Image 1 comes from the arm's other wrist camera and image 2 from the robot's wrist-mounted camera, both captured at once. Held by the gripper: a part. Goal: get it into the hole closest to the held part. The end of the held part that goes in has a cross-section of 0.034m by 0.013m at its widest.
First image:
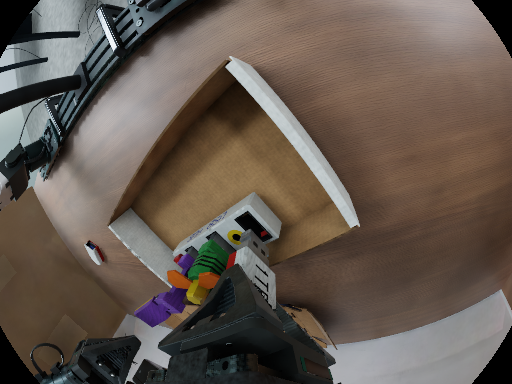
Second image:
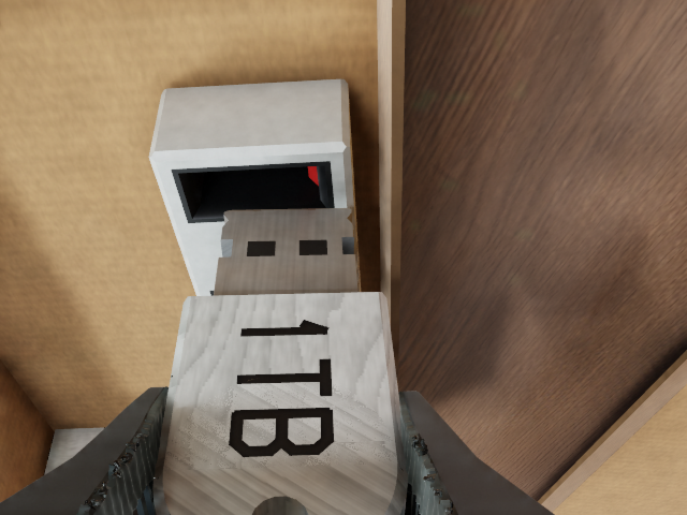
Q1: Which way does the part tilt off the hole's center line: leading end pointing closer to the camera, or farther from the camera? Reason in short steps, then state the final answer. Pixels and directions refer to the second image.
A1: Leading end at (289, 225)
50 mm back along its center line: (286, 360)
If it were straight, that would be at (283, 386)
The difference has a component of 22.2 px closer to the camera
At about 2.24 px/mm, that's 22.2 / 2.24 = 9.9 mm
Its back end leans asin(9.9 / 50) = 11° that way, so its leading end points farther from the camera
So: farther
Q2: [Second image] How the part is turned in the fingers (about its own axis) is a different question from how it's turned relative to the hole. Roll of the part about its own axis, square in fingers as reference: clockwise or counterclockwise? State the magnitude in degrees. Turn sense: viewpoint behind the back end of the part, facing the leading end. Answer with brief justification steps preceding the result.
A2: Across its leading end, its midline runs from (227, 226) to (350, 223)
Square in the fingers, that would run from (227, 225) to (350, 224)
So it's rolled about 0°
So: 0 deg
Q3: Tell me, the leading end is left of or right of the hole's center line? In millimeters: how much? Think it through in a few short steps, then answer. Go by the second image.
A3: Leading end at (289, 225), hole at (256, 193)
Gap along the axis ≈ 9.9 mm
Pushed straight in, it lands at (290, 198)
Its miss has a component of 34.2 px right
Scale that way ≈ 3.58 px/mm
Offset = 34.2 / 3.58 = 9.6 mm
So: right, 9.6 mm
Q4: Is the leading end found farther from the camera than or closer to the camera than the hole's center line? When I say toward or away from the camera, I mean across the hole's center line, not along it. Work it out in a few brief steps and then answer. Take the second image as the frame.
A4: The second image: leading end at (289, 225), hole at (256, 193)
The first image: leading end at (255, 240), hole at (253, 228)
Let g be the gap along the axis, d the offset away from the second image's camera, and s the offset to the right in the second image
s ≈ 9.6 mm
In the second image it looks 7.9 mm out along the axis: 0.73 g + 0.69 d - 0.02 s = 7.9
In the first image it looks 6.3 mm across the axis (right is positive): -0.67 d + 0.74 s = 6.3
Solving: g = 10.0 mm, d = 1.2 mm
So: farther
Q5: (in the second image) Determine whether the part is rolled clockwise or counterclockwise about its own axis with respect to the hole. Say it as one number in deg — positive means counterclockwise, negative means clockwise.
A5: -4
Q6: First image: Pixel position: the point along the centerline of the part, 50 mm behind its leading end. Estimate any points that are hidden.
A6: (252, 274)
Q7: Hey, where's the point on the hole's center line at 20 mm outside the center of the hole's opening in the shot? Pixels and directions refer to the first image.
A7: (249, 240)
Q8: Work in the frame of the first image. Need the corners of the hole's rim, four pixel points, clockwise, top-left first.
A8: (236, 219), (247, 212), (270, 236), (259, 242)
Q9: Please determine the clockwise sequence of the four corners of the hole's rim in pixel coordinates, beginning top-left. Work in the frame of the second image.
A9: (179, 174), (323, 166), (328, 211), (193, 218)
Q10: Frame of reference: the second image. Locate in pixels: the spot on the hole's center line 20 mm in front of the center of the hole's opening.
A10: (252, 248)
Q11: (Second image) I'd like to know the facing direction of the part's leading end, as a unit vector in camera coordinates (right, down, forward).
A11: [-0.04, -0.64, 0.77]
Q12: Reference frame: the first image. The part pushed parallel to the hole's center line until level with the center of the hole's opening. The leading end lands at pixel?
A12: (257, 234)
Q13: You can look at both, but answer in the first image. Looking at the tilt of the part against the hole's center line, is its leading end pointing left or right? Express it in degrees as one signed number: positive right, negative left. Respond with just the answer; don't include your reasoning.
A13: -8
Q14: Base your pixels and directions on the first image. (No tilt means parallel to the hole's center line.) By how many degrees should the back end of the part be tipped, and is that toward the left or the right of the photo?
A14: 8°, toward the left.
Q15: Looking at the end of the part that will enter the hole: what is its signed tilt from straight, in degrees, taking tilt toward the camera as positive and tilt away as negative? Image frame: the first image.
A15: -8°
